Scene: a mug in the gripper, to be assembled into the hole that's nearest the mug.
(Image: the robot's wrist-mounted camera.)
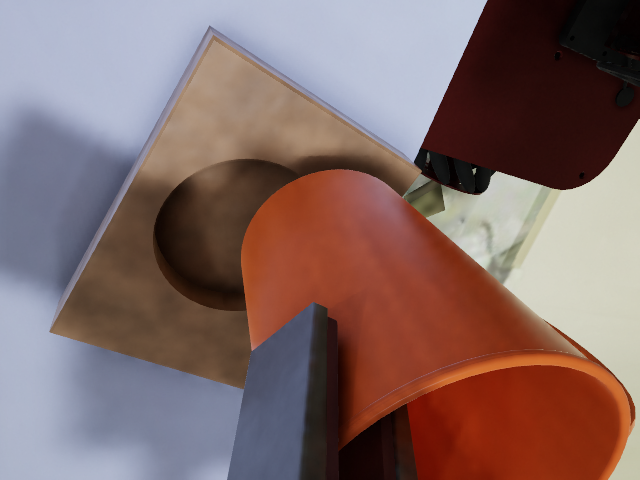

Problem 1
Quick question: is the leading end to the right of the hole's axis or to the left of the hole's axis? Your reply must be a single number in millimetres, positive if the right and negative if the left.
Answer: +29.9

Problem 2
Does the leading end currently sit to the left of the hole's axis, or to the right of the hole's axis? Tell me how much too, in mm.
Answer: 29.9 mm right

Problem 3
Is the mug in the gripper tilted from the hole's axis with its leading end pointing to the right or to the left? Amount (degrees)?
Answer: 1 degree left

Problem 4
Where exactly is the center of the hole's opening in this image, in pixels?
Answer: (244, 241)

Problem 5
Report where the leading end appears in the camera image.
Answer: (328, 250)

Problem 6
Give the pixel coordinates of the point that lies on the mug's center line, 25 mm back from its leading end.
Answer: (348, 287)

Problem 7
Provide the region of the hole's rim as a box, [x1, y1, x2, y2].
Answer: [153, 159, 329, 310]

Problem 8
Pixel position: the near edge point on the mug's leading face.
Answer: (305, 174)

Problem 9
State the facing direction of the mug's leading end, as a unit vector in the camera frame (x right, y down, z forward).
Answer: [-0.26, -0.49, 0.83]

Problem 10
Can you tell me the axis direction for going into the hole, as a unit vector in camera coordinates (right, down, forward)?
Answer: [-0.24, -0.50, 0.83]

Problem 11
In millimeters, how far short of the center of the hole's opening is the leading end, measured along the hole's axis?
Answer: 17.0 mm

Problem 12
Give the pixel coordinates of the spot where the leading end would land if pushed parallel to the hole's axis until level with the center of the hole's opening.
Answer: (318, 229)
